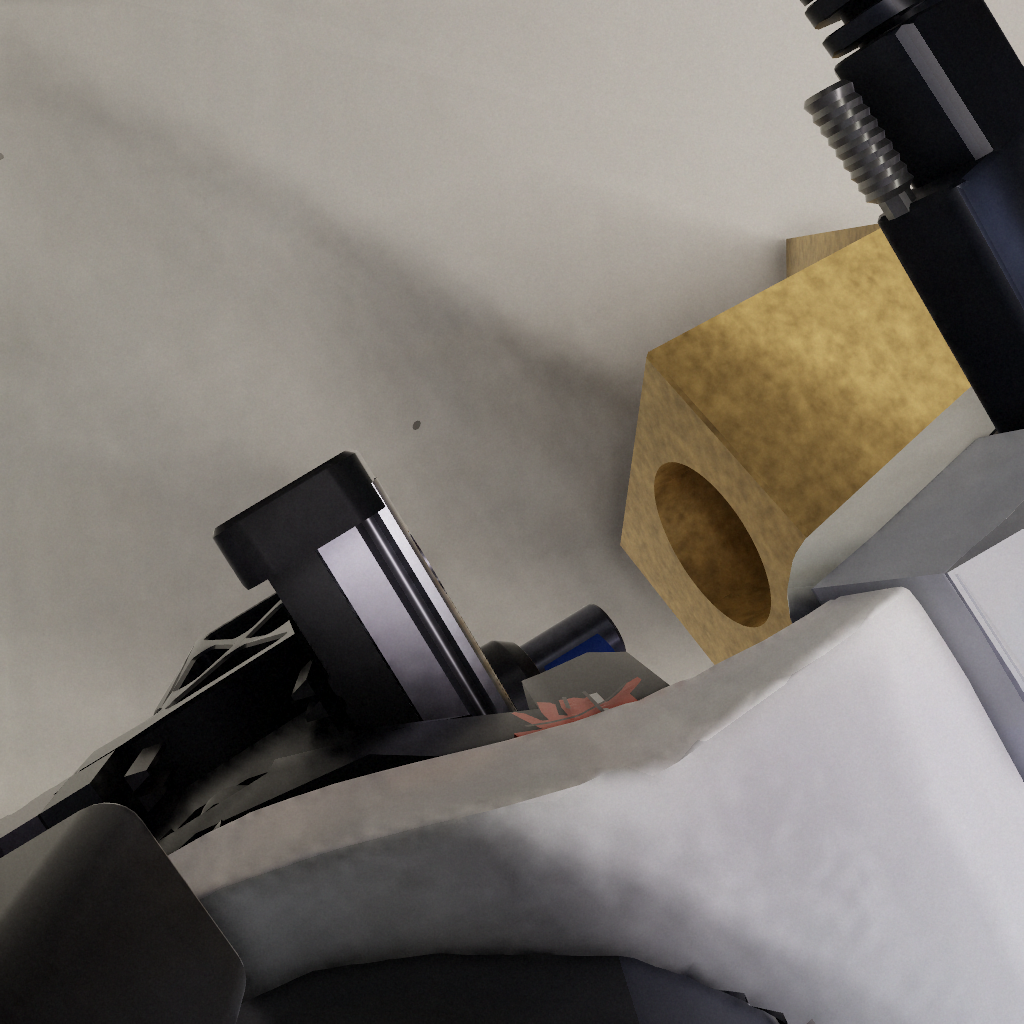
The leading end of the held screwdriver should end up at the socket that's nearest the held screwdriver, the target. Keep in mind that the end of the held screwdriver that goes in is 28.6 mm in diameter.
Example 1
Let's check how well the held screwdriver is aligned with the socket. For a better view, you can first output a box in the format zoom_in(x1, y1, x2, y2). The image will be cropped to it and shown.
zoom_in(490, 370, 880, 760)
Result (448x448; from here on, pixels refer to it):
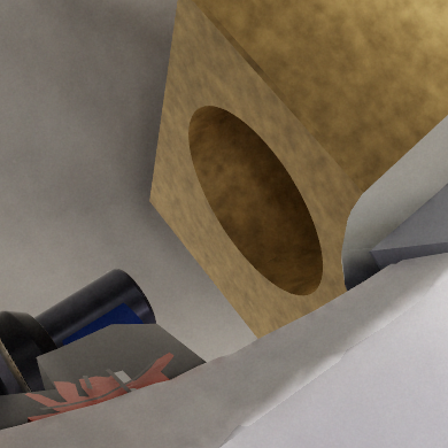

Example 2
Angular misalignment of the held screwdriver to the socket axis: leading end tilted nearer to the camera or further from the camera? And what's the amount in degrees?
1° further

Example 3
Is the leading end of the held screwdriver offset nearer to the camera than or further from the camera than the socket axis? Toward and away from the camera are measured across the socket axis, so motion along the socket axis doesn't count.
further

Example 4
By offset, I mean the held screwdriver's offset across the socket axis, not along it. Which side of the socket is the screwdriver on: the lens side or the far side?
the far side

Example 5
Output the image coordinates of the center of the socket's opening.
x=252, y=201

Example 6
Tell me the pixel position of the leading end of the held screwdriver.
x=135, y=299

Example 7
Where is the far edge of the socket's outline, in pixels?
x=219, y=222

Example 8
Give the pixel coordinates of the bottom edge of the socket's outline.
x=310, y=295

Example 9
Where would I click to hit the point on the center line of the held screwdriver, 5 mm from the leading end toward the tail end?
x=105, y=317

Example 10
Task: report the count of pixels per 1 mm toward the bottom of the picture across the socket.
7.1

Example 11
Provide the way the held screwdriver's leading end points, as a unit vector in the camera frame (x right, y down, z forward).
[0.84, -0.48, 0.27]

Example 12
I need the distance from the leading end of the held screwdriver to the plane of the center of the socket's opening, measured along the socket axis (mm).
22

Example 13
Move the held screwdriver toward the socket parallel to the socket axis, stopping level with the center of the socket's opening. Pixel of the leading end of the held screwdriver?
x=260, y=222

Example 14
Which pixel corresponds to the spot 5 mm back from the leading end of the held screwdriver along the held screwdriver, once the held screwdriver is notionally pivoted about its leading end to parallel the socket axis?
x=105, y=317
